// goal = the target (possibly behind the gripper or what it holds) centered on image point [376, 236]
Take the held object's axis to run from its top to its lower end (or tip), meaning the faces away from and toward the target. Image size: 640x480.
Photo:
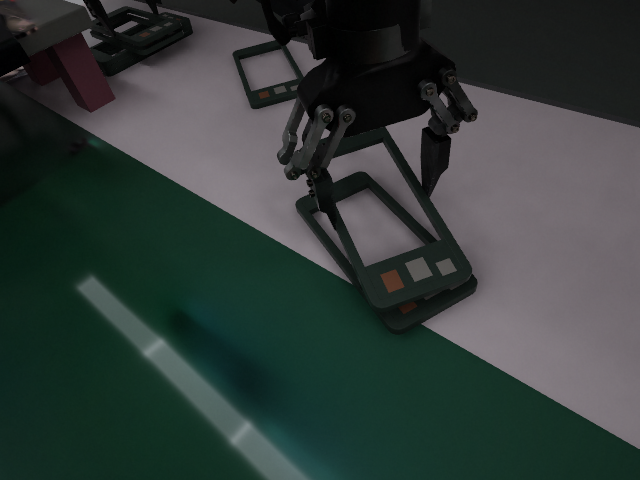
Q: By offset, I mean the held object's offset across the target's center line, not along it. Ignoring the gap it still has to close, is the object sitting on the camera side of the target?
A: No
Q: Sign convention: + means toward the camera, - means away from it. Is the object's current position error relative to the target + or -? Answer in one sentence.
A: The error is -.
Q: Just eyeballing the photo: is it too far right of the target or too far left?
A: It's too far right.
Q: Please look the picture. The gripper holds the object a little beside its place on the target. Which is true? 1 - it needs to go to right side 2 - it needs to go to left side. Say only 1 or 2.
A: 2
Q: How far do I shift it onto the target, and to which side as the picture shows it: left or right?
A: 3 mm to the left
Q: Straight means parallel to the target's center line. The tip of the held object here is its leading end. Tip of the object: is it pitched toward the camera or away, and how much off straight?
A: Away, 11.0°
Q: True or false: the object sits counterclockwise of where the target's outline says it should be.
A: False.
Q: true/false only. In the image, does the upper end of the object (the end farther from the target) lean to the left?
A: false
